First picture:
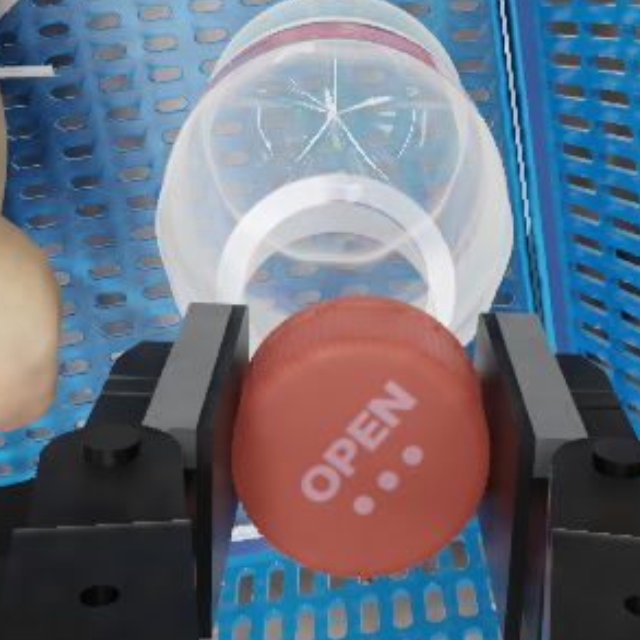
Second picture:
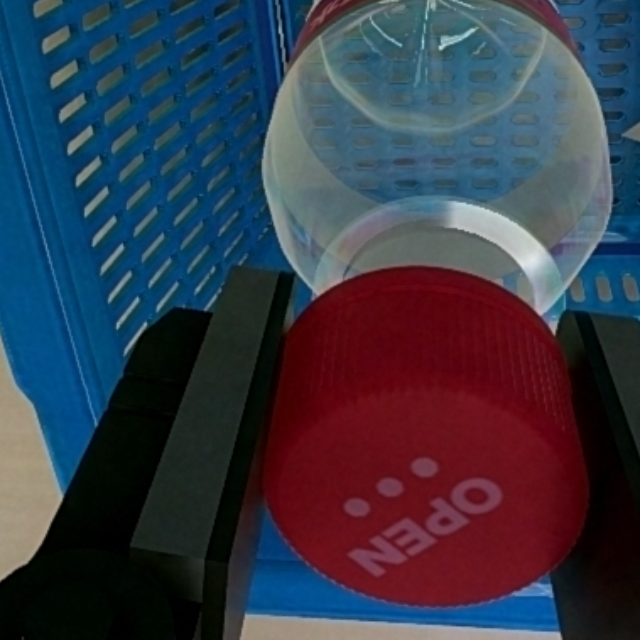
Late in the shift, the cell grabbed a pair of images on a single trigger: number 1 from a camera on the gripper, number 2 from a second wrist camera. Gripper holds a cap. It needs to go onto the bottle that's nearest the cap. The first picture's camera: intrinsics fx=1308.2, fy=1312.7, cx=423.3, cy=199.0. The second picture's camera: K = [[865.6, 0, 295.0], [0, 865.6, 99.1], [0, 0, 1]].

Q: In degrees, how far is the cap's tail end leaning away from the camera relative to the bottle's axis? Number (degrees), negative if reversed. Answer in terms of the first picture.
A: -1
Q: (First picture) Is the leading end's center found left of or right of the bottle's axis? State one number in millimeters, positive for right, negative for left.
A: 3
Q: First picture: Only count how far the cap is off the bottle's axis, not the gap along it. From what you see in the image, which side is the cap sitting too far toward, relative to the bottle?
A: The right
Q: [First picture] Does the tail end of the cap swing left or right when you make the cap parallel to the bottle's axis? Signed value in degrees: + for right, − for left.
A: 1
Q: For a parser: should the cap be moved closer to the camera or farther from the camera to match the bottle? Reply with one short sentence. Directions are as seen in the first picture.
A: It should be moved closer to the camera.
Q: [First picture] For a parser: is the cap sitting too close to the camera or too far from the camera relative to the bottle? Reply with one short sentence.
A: It is too far from the camera.
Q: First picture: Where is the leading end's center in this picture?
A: [360, 411]
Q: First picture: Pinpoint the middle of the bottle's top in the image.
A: [336, 293]
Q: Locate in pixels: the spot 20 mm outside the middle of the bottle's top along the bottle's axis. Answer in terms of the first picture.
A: [336, 344]
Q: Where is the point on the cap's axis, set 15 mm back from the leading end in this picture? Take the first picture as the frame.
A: [361, 463]
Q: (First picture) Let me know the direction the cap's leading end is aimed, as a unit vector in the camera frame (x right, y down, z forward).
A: [-0.05, -0.21, 0.98]
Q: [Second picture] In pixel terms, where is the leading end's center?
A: [419, 382]
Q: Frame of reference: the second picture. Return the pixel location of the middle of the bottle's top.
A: [436, 309]
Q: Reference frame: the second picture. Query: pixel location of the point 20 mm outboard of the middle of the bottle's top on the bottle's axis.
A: [438, 426]
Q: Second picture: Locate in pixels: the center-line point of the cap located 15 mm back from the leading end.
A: [421, 507]
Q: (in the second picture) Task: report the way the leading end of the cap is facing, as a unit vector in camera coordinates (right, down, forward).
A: [0.12, -0.42, 0.90]
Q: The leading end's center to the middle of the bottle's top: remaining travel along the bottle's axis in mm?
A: 22 mm
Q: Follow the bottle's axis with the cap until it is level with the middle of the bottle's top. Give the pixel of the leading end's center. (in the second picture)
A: [420, 258]
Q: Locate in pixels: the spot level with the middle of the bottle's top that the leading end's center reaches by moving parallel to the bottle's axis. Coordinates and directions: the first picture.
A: [357, 347]
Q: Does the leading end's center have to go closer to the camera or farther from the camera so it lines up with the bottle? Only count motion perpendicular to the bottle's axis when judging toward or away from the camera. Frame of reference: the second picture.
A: farther
